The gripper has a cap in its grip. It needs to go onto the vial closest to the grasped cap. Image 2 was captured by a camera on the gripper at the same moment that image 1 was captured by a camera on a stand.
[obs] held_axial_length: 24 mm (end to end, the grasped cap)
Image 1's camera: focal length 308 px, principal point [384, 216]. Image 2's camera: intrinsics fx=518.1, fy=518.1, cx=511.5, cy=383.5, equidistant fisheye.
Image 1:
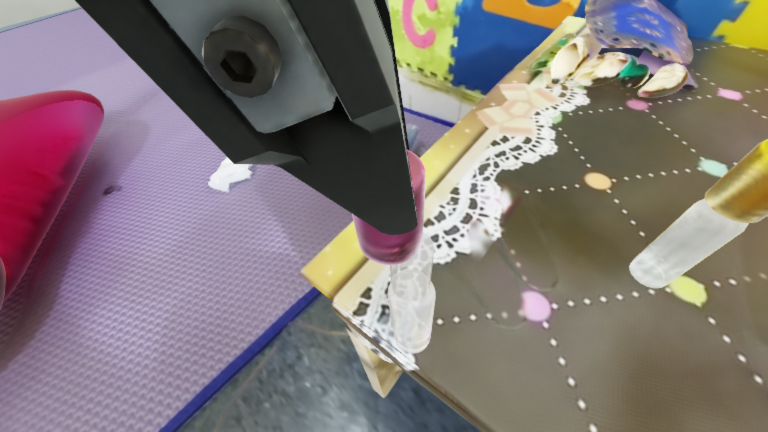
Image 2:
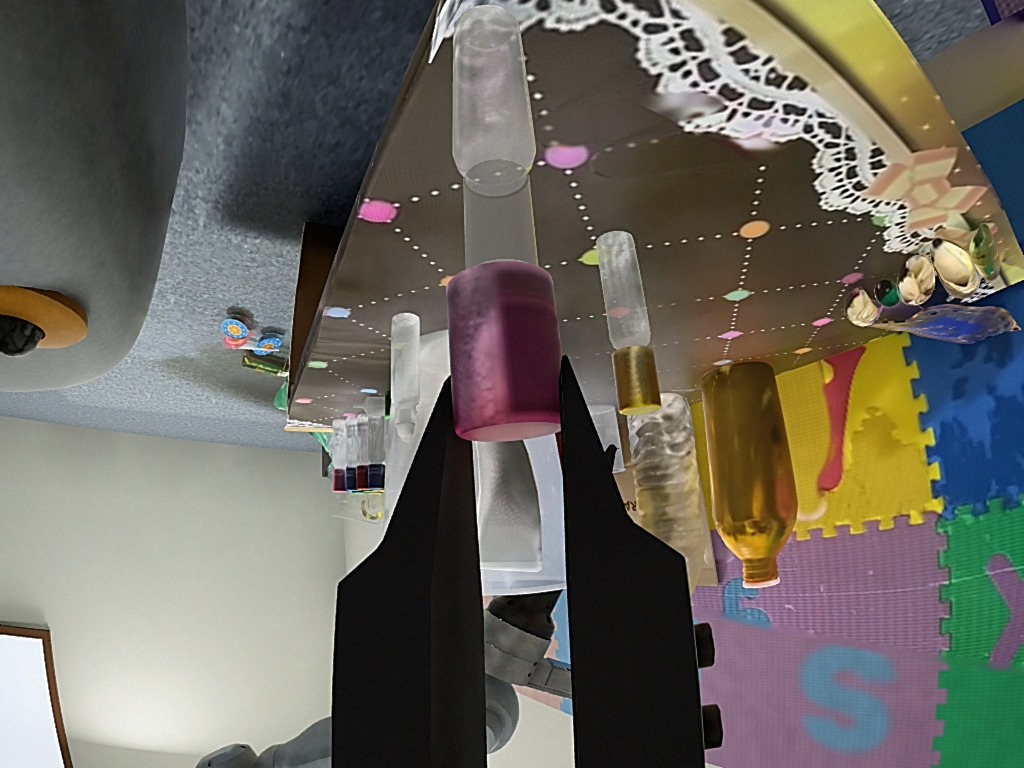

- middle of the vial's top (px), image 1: [411, 247]
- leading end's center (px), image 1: [390, 237]
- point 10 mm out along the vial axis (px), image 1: [411, 225]
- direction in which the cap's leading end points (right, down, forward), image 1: [0.06, 0.65, 0.76]
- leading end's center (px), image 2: [499, 286]
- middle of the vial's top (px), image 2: [502, 276]
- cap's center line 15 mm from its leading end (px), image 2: [507, 376]
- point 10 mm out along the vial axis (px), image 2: [505, 330]
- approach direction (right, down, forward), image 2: [-0.06, -0.96, 0.27]
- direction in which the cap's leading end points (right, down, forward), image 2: [-0.09, -0.96, 0.27]
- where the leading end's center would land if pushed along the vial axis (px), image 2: [497, 261]
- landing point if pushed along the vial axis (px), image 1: [390, 246]
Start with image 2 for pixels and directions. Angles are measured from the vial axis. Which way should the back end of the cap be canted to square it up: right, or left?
It should be canted left.
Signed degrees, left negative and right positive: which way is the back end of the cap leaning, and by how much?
+2°
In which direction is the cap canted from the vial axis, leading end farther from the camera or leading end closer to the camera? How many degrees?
0°
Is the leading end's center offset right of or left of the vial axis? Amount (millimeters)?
1 mm left
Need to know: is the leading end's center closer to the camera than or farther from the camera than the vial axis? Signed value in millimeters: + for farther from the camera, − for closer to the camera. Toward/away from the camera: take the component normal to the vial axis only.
-5
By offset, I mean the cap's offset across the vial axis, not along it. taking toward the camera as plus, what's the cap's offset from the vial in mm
+5 mm
